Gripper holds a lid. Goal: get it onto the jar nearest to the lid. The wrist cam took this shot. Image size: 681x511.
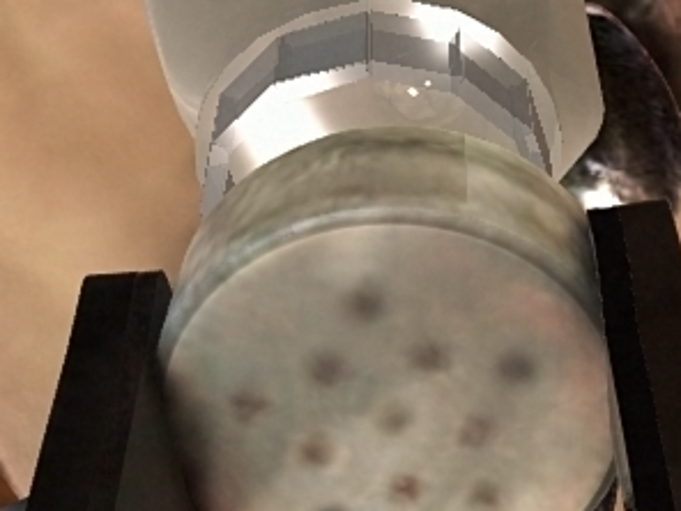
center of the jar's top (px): x=377, y=209
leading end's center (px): x=397, y=316
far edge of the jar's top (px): x=377, y=338
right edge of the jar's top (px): x=554, y=210
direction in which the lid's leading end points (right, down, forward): [0.03, -0.50, 0.87]
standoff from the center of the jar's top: 14.8 mm
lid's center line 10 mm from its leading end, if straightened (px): x=397, y=394
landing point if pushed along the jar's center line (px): x=396, y=215
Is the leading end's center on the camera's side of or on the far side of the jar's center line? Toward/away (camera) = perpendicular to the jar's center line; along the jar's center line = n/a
far side
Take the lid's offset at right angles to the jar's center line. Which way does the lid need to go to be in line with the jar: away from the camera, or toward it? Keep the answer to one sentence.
It needs to go toward the camera.
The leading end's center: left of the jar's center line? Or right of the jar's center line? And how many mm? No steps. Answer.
2.0 mm right
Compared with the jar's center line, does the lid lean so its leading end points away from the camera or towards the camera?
away
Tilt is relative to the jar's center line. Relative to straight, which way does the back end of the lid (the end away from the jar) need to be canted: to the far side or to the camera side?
Far side
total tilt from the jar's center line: 9°
